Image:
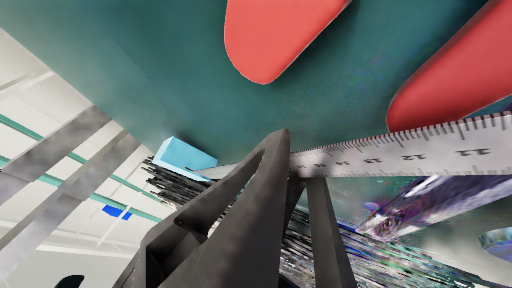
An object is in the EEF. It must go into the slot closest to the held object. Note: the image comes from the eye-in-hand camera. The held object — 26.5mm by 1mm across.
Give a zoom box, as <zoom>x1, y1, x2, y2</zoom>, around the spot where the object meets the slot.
<zoom>160, 130, 260, 230</zoom>
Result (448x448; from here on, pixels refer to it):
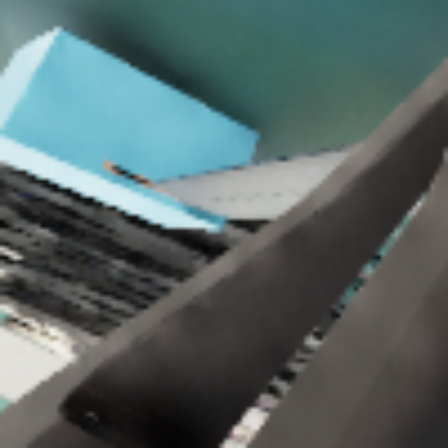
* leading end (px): (185,201)
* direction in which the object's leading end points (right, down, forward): [-0.57, 0.18, 0.80]

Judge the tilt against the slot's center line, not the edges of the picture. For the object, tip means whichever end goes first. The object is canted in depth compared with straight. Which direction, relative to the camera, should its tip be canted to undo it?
Toward the camera

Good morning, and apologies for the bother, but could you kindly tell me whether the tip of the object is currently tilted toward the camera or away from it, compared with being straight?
Away
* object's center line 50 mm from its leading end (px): (243,196)
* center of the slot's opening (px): (154,186)

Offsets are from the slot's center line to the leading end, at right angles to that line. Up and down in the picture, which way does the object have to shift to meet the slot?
Up

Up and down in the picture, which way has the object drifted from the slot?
Down

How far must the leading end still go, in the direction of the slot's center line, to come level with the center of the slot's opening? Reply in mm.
Unclear from this far: roughly 0 to 11 mm. A closer look would settle it.
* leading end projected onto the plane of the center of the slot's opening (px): (179,201)

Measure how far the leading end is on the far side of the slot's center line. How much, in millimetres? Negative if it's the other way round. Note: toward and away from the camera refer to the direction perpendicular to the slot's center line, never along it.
+8
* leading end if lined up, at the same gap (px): (160,185)
